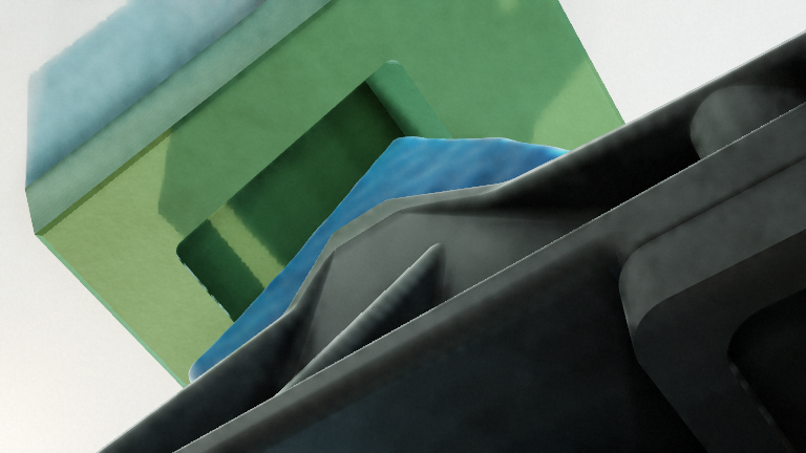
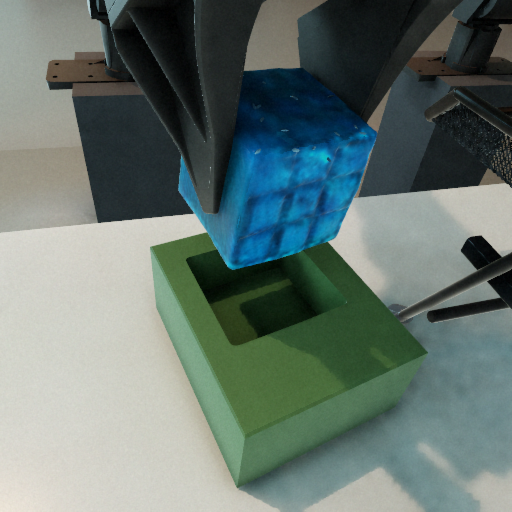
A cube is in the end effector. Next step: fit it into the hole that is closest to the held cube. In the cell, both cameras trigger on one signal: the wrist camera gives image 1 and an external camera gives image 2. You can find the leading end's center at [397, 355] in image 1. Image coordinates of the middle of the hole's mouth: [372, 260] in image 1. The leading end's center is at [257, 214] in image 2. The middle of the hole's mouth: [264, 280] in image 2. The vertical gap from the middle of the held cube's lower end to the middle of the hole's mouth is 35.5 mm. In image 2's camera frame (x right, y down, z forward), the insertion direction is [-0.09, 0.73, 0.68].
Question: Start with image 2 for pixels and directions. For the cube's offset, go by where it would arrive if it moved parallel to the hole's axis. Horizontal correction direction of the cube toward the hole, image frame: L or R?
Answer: R

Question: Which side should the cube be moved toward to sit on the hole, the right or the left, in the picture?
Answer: right

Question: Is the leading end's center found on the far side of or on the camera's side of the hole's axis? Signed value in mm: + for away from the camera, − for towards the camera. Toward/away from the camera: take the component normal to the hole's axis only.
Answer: 10.3

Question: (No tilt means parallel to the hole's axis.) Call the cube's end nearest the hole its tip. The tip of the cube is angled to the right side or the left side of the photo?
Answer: It is angled to the left side.

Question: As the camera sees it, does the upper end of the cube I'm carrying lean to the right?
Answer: Yes

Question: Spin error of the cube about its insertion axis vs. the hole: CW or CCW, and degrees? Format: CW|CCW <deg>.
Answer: CCW 3

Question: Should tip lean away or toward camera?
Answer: toward
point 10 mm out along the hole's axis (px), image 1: [390, 272]
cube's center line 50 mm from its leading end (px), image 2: [279, 126]
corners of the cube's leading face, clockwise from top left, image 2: [176, 189], [277, 168], [338, 239], [230, 274]
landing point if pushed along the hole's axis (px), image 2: [251, 265]
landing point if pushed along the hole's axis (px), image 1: [332, 301]
